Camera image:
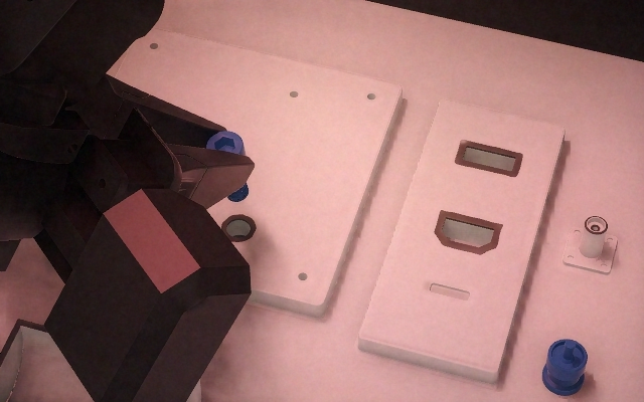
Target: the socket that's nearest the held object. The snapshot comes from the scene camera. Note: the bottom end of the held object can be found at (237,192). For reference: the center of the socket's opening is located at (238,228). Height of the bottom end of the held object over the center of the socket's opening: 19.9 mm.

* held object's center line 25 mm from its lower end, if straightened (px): (235,147)
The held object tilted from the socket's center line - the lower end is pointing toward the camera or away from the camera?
away
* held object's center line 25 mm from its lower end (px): (225,151)
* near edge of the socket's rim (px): (238,237)
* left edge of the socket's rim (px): (226,228)
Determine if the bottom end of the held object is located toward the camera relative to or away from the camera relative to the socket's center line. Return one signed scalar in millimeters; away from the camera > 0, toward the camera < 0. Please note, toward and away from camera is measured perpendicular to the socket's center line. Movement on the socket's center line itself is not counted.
0.6
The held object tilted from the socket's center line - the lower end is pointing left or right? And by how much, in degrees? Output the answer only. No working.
right, 8°
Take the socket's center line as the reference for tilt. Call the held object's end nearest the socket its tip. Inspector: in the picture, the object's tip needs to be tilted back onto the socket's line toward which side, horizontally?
Left
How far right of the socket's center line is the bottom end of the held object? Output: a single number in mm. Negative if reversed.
0.3
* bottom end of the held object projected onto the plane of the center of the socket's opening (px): (239,226)
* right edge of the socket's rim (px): (250,227)
